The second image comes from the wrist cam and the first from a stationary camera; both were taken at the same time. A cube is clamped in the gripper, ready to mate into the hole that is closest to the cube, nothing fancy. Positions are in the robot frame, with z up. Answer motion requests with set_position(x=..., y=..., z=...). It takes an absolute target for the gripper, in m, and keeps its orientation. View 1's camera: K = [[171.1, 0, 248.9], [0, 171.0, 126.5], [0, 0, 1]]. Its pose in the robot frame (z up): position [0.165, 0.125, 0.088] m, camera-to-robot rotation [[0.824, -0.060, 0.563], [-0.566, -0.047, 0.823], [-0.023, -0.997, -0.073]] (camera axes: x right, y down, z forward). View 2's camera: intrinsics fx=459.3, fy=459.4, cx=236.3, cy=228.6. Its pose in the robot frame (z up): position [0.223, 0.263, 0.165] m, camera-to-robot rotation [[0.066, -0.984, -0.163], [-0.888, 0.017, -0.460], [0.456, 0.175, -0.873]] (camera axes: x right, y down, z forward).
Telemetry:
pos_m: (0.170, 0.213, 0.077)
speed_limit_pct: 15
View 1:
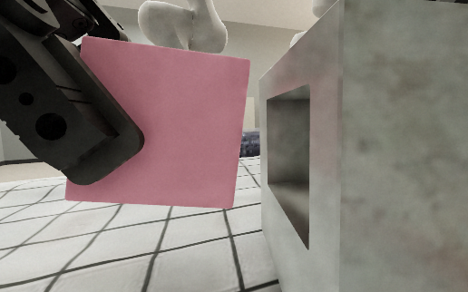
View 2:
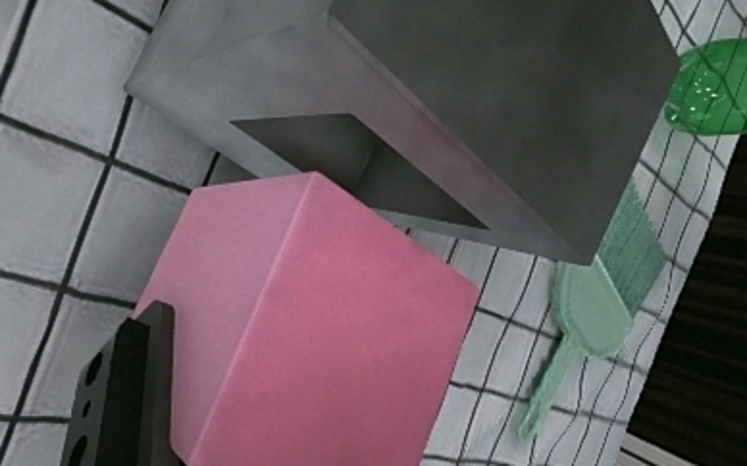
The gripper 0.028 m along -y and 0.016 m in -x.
set_position(x=0.154, y=0.185, z=0.077)
